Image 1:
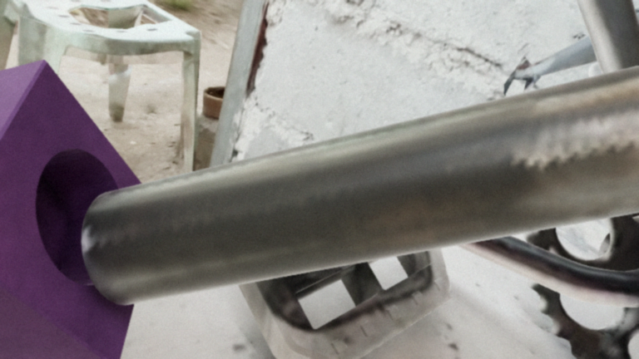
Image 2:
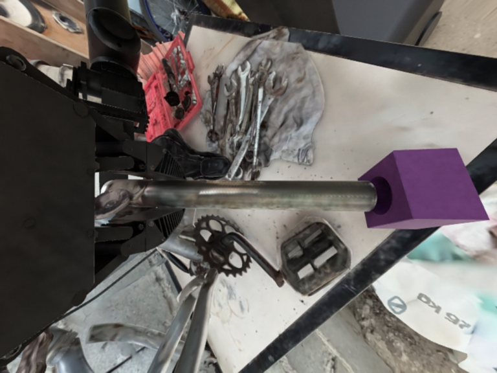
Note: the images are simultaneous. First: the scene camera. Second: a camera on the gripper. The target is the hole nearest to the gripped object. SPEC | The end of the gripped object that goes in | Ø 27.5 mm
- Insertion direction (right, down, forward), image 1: [-0.97, 0.18, 0.18]
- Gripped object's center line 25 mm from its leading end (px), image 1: (213,228)
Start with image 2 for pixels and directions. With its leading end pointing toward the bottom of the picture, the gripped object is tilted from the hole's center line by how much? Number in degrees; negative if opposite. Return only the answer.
1
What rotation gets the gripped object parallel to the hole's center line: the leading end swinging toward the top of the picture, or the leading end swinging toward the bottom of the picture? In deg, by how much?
1° up
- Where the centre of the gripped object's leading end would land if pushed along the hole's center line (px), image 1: (108,249)
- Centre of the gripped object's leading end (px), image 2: (366,196)
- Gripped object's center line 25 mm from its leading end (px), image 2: (337,195)
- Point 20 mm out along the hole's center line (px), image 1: (165,201)
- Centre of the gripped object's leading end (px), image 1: (119,247)
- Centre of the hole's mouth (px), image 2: (378,195)
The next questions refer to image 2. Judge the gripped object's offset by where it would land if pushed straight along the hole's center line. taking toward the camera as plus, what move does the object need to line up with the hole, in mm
+11 mm
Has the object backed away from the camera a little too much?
Yes
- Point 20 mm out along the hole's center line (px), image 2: (352,195)
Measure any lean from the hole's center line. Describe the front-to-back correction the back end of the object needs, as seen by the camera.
Leaning away from the camera
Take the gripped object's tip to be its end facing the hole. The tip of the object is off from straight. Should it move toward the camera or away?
toward
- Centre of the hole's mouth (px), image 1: (86,216)
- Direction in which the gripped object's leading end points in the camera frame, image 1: [-0.95, 0.21, 0.22]
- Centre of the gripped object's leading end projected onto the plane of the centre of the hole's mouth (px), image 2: (370,196)
